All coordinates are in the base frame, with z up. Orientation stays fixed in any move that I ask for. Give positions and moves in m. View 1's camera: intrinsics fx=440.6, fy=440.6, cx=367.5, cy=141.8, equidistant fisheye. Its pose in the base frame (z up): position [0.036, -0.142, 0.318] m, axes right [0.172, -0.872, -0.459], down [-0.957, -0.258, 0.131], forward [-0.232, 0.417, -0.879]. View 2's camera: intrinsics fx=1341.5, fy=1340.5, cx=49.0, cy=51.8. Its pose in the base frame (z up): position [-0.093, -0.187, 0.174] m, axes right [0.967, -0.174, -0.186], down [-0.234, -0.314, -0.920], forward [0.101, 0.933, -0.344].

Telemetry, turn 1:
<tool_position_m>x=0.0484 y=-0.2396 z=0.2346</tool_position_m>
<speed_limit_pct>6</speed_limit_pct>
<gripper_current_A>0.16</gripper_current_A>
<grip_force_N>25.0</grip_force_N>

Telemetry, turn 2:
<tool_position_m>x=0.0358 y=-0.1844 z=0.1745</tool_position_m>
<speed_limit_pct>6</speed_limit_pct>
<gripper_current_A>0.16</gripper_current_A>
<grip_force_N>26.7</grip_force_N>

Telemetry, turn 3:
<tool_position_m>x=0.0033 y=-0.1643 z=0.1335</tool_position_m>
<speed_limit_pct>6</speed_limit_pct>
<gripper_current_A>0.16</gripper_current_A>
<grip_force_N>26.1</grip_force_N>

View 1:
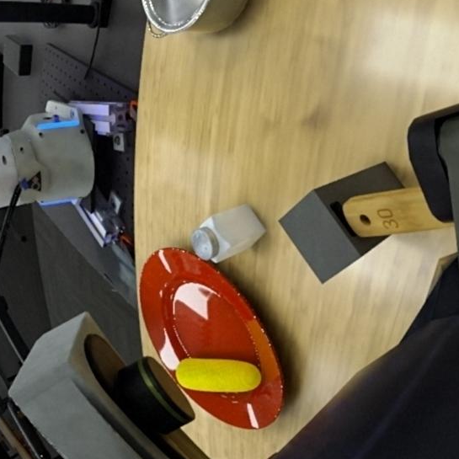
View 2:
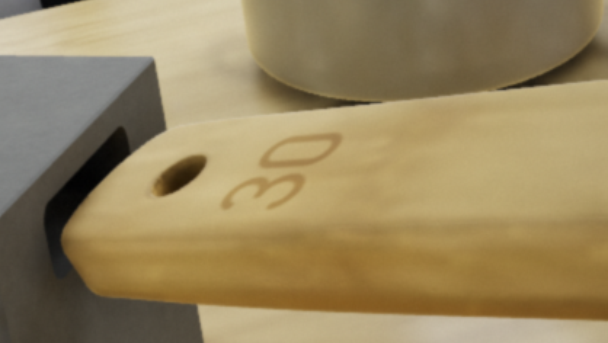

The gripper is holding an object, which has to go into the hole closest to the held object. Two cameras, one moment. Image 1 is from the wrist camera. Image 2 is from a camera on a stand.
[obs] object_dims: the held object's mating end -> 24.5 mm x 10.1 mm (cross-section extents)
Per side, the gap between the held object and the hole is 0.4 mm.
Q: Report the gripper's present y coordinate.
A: -0.1643 m
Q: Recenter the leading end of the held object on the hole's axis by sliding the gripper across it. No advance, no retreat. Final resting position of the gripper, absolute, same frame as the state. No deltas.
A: x=0.0044 y=-0.1628 z=0.1337
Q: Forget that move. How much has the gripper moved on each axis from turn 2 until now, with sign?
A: x=-0.0325 y=0.0201 z=-0.0410
